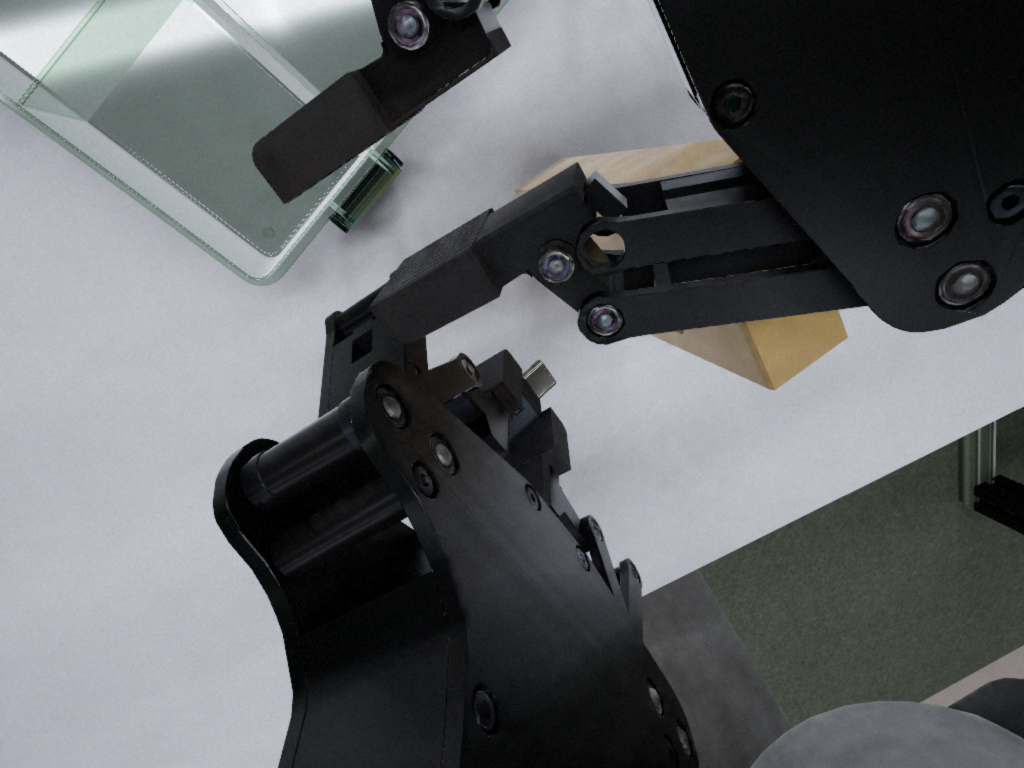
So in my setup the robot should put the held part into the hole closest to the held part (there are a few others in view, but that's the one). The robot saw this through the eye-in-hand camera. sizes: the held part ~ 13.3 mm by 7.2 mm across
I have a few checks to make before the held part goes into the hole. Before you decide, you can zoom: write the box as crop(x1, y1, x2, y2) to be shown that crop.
crop(490, 190, 730, 430)
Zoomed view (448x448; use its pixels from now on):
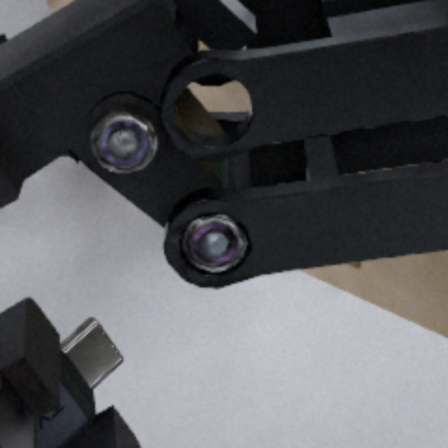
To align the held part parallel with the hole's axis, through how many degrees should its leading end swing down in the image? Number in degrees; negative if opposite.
8
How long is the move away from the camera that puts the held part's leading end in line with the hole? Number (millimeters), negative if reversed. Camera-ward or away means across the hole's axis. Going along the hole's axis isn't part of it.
2.5
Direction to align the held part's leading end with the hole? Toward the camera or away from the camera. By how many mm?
Away, 2.5 mm
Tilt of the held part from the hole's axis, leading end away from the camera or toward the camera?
Away
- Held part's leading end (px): (107, 338)
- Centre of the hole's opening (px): (329, 224)
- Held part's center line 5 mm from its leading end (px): (81, 362)
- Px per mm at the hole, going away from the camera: 2.4
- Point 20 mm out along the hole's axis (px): (213, 305)
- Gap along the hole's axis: 35.1 mm
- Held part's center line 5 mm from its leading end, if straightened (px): (77, 359)
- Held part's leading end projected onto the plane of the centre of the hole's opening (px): (315, 193)
